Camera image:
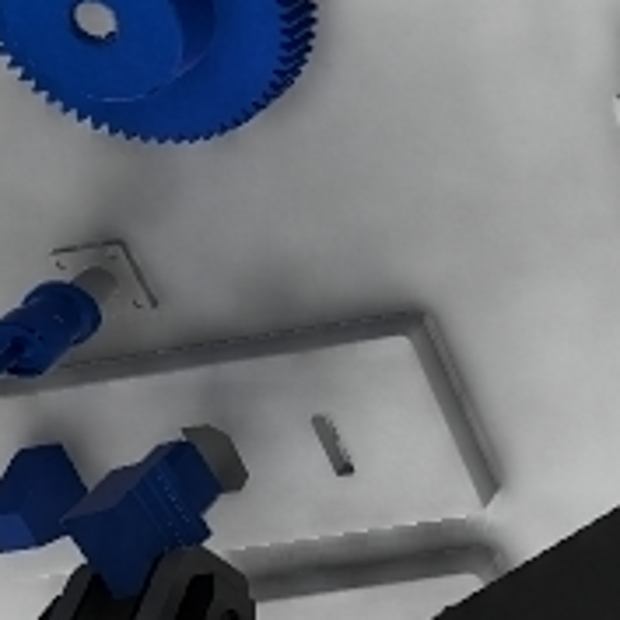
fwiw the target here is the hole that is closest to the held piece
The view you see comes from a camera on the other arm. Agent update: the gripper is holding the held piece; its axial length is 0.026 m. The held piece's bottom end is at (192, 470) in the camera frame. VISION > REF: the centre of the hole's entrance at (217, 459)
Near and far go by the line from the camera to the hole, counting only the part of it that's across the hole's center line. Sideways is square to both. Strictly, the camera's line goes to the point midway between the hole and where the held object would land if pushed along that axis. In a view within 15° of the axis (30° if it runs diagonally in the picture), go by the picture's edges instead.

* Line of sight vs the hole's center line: 49 degrees
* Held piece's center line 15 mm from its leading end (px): (148, 517)
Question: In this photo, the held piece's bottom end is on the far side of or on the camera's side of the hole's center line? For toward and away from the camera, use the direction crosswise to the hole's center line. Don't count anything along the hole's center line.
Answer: Camera's side
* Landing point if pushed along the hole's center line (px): (215, 445)
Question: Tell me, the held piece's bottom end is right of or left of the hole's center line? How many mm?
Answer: 2.3 mm left
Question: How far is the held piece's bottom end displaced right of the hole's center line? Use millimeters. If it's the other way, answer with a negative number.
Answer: -2.3
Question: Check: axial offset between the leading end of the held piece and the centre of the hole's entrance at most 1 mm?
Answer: No
